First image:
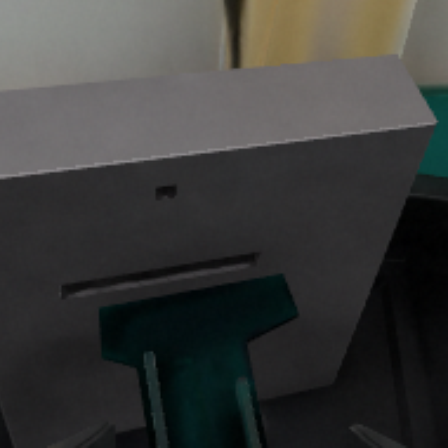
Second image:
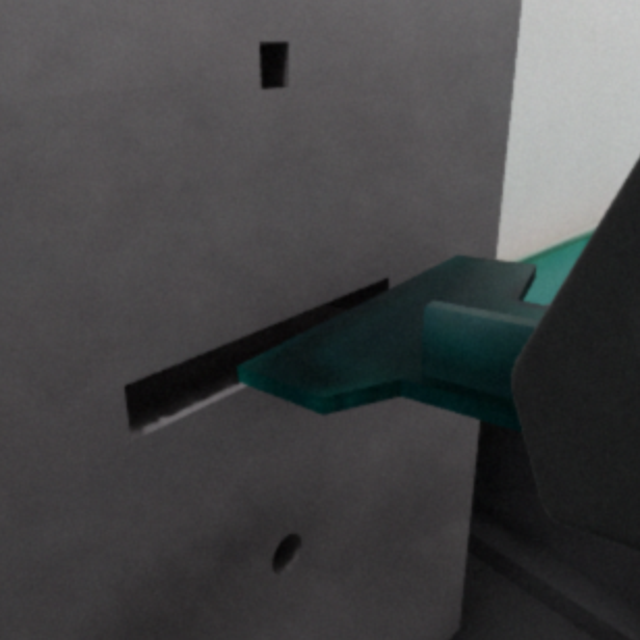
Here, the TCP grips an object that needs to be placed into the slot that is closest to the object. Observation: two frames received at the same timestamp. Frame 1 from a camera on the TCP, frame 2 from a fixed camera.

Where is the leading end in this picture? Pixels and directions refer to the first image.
[193, 289]
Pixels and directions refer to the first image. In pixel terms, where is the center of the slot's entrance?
[163, 275]
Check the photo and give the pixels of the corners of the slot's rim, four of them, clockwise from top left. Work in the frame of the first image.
[59, 285], [261, 251], [258, 265], [61, 299]
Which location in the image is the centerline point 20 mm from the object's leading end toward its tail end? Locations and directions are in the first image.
[208, 369]
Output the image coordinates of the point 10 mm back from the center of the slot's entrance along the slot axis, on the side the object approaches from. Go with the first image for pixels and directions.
[169, 310]
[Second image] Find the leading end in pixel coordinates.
[360, 307]
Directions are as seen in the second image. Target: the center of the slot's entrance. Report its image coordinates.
[281, 345]
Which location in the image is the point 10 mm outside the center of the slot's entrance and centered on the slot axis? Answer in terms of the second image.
[341, 363]
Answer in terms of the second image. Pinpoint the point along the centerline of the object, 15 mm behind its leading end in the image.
[471, 332]
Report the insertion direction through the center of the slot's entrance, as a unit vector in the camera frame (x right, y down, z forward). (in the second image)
[-0.67, -0.22, 0.71]
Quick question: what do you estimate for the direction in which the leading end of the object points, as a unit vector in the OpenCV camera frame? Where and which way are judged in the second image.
[-0.68, -0.24, 0.69]
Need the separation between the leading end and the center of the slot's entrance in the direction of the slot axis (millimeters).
8
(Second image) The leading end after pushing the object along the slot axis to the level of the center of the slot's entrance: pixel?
[309, 296]
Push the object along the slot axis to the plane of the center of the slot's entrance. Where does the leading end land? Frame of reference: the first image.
[187, 260]
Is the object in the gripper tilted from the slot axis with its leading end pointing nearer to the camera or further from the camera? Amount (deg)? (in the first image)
1 degree nearer
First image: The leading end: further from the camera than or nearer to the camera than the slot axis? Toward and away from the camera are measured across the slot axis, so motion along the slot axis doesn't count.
nearer
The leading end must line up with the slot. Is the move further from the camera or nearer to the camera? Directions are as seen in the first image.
further
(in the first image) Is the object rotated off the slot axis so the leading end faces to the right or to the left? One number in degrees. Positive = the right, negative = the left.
0
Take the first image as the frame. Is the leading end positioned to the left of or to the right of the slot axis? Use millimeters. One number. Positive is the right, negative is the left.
7
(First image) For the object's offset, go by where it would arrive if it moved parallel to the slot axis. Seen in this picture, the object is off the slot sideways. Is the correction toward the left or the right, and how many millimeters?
Toward the left, 7 mm
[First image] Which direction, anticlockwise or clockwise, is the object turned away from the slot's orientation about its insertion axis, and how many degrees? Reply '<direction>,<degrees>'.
anticlockwise,3
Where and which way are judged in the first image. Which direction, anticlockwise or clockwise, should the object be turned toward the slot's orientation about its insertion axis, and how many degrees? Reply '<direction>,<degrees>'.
clockwise,3
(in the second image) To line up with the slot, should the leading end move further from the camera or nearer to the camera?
nearer
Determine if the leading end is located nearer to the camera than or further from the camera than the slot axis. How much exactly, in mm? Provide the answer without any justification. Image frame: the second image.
3 mm further
